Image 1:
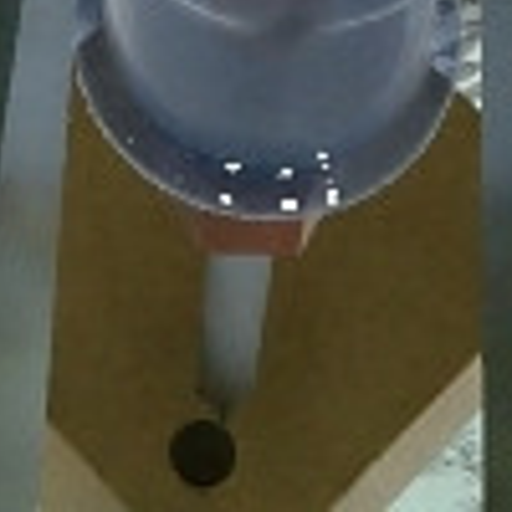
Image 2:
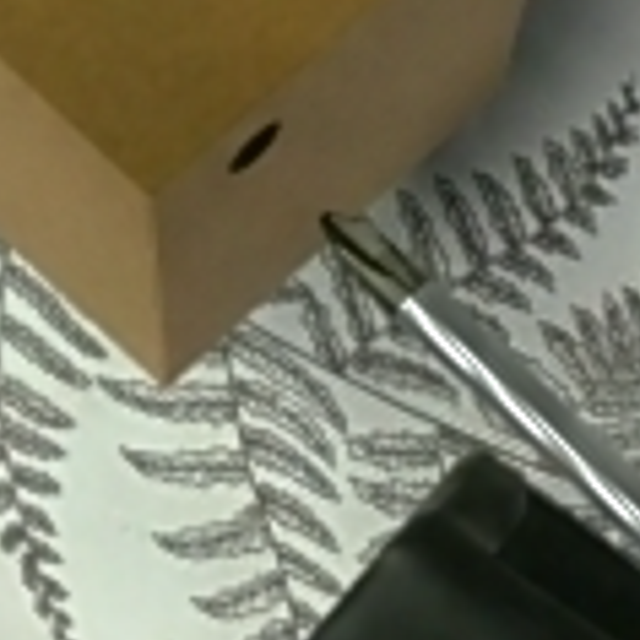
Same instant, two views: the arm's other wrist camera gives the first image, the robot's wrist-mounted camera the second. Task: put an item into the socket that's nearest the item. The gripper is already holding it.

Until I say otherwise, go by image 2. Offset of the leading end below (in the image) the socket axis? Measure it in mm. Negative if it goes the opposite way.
0.2
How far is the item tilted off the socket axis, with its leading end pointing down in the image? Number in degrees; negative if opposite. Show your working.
Leading end at [322, 214]
30 mm back along its center line: [601, 475]
If it were straight, that would be at [602, 476]
The difference has a component of 0.3 px up in the image
At about 12.47 px/mm, that's 0.3 / 12.47 = 0.0 mm
Its rear end leans asin(0.0 / 30) = 0° that way
=> 0
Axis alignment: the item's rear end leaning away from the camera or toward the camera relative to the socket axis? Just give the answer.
Toward
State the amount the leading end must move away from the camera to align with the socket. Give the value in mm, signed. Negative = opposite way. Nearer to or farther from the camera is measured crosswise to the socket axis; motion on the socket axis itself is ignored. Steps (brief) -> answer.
Image 2: leading end at [322, 214], socket at [255, 147]
Image 1: leading end at [222, 406], socket at [202, 453]
Let g be the gap along the axis, d the offset away from image 2's camera, and s the offset downward in image 2
s ≈ 0.2 mm
In image 2 it looks 7.1 mm out along the axis: 0.97 g + 0.26 d = 7.1
In image 1 it looks 3.9 mm out along the axis: 0.26 g + 0.91 d - 0.32 s = 3.9
Solving: g = 6.7 mm, d = 2.5 mm
=> -2.5
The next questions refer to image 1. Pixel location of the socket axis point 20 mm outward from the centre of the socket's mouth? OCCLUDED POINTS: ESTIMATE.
[213, 384]
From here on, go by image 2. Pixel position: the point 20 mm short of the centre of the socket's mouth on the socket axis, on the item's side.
[446, 326]
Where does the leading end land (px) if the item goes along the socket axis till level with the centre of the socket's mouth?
[259, 155]
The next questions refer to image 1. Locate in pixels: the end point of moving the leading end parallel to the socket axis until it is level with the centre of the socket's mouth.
[218, 429]
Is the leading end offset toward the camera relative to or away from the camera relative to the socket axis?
Away
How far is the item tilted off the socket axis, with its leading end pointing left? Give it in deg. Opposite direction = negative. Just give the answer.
-1
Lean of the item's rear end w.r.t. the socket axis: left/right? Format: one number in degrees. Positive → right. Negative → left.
-1
